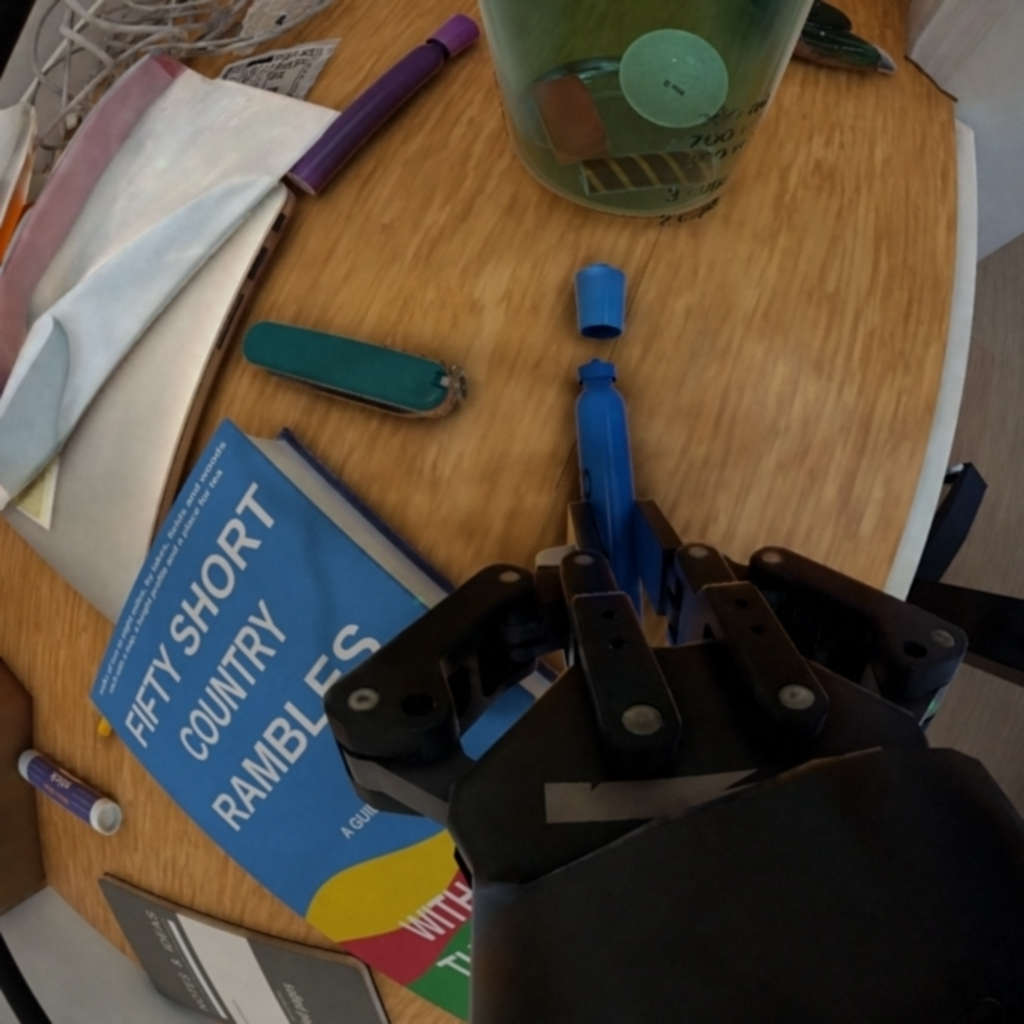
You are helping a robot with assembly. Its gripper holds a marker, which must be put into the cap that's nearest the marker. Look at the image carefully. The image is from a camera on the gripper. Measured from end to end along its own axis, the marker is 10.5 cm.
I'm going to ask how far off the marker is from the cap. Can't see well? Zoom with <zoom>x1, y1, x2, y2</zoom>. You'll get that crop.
<zoom>480, 300, 720, 540</zoom>
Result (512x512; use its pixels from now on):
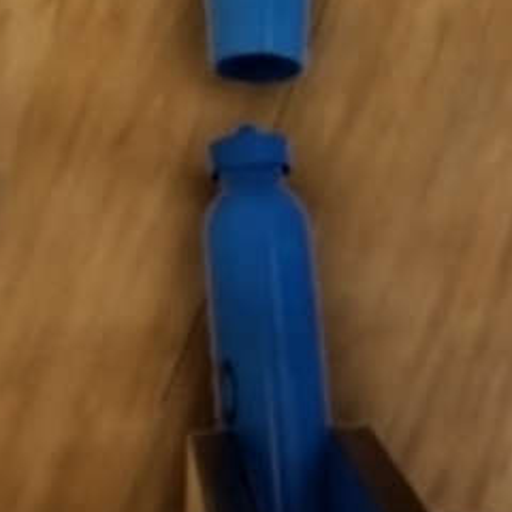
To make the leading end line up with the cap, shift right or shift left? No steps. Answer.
right
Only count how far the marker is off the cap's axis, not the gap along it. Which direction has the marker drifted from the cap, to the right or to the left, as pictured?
It has drifted to the left.
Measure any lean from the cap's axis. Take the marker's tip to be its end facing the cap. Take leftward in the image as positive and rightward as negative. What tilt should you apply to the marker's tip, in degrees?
-6°
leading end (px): (245, 123)
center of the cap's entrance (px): (258, 68)
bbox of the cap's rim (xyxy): [215, 53, 302, 82]
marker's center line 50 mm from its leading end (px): (274, 437)
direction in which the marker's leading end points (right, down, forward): [-0.07, -1.00, 0.02]
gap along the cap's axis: 9.5 mm
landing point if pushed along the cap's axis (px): (245, 68)
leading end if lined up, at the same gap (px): (258, 124)
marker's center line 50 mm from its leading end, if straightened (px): (241, 437)
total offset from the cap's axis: 2.1 mm
